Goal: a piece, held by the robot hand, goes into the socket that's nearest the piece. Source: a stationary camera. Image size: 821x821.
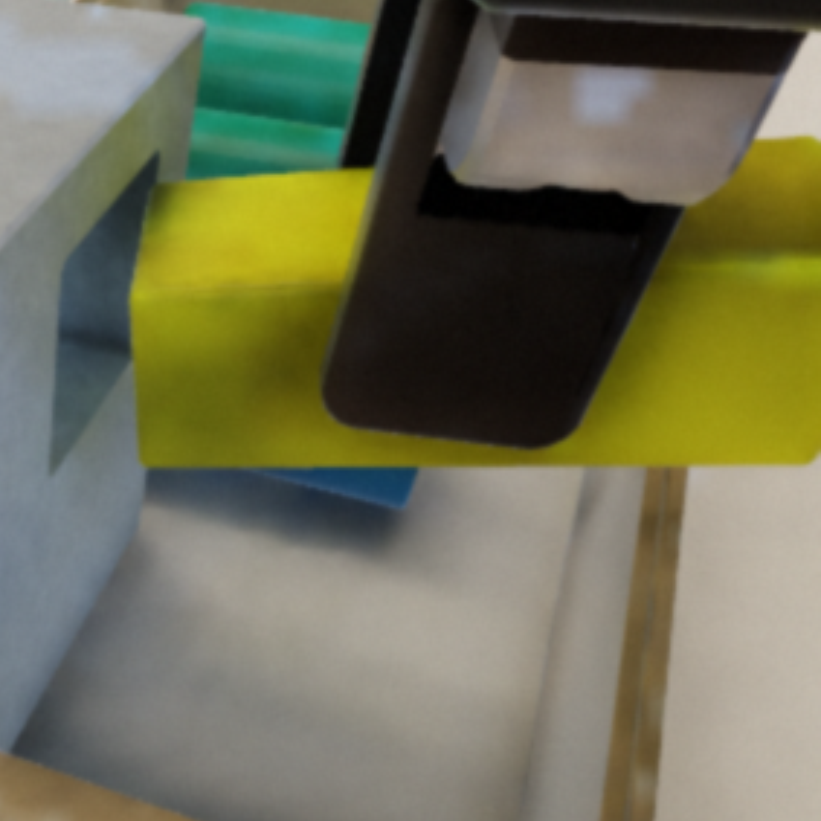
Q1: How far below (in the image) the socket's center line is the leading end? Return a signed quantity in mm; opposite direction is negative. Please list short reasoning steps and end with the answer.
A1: Leading end at (143, 325), socket at (104, 314)
Gap along the axis ≈ 4.4 mm
Pushed straight in, it lands at (104, 316)
Its miss has a component of 2.1 px toward the bottom of the picture
Scale that way ≈ 9.73 px/mm
Offset = 2.1 / 9.73 = 0.2 mm
So: 0.2
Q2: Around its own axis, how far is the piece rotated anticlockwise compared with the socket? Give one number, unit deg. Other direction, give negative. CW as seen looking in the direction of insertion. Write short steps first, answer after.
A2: Across its leading end, its midline runs from (139, 233) to (147, 407)
Matched to the socket, that would run from (139, 231) to (147, 409)
So it's rolled about 2° anticlockwise
So: 2
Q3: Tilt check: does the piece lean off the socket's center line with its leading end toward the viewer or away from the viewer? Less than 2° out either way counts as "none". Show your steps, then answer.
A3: If it were straight, the piece would be seen about 77° from end-on
It's seen about 84° from end-on
Its rear end leans 84 - 77 = 7° away from the viewer, so its leading end points toward the viewer
So: toward
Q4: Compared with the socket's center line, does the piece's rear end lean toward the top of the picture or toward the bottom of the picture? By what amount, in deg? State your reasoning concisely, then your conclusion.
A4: Leading end at (143, 325)
50 mm back along its center line: (688, 304)
If it were straight, that would be at (673, 442)
The difference has a component of 143.7 px toward the top of the picture
At about 11.62 px/mm, that's 143.7 / 11.62 = 12.4 mm
Its rear end leans asin(12.4 / 50) = 14° that way, so its leading end points toward the bottom of the picture
So: up, 14°
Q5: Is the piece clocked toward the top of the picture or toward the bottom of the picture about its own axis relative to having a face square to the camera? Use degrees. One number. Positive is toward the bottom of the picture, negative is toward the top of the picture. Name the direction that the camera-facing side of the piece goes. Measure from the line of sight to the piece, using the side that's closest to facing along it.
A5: 31
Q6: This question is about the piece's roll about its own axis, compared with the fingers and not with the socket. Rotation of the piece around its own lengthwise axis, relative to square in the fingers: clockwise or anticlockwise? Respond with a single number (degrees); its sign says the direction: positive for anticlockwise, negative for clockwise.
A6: 0
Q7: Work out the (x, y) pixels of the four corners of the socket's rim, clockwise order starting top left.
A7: (161, 144), (137, 351), (48, 483), (61, 264)
